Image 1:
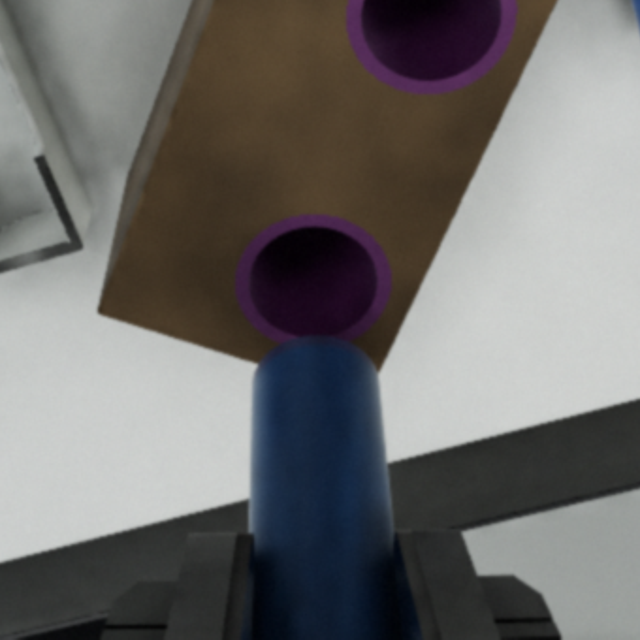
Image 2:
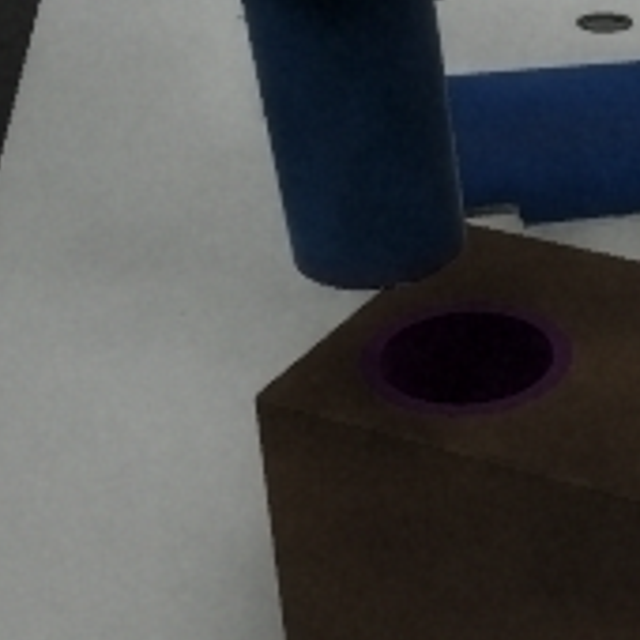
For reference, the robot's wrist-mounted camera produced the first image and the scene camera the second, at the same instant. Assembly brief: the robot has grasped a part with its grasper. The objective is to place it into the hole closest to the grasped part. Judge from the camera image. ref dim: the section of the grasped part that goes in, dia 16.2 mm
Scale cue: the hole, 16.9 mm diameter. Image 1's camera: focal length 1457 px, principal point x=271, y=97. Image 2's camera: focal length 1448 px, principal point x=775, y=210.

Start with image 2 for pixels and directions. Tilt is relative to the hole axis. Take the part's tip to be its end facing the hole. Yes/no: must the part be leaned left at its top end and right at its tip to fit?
no
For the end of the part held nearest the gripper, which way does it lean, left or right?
left
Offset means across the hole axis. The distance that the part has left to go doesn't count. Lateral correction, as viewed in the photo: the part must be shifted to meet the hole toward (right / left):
Right
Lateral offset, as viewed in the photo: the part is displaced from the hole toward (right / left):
Left
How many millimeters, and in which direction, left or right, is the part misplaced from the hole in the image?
7.4 mm, left
